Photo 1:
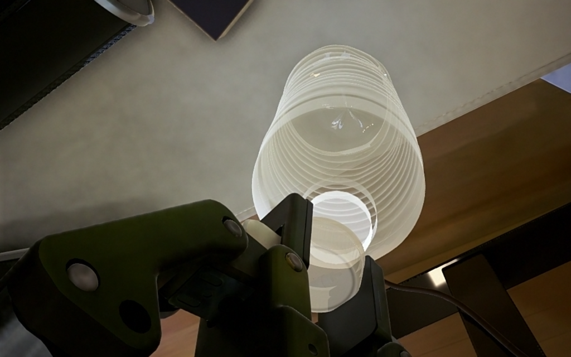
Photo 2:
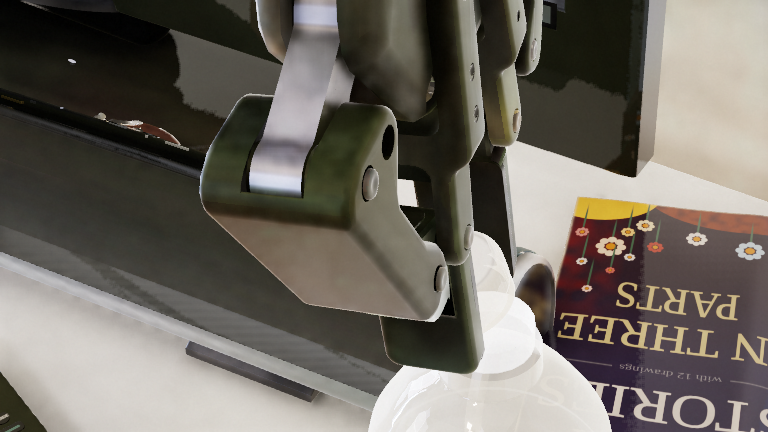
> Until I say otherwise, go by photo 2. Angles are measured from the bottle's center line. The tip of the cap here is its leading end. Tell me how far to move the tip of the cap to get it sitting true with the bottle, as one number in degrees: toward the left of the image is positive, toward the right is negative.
13°
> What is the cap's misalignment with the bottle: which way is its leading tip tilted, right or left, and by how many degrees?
Right, 13 degrees
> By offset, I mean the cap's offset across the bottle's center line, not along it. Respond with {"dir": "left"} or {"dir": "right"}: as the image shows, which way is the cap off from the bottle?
{"dir": "left"}
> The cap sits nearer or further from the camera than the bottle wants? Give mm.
Further, 2 mm.
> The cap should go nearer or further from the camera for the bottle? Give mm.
Nearer, 2 mm.
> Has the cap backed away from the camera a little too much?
Yes
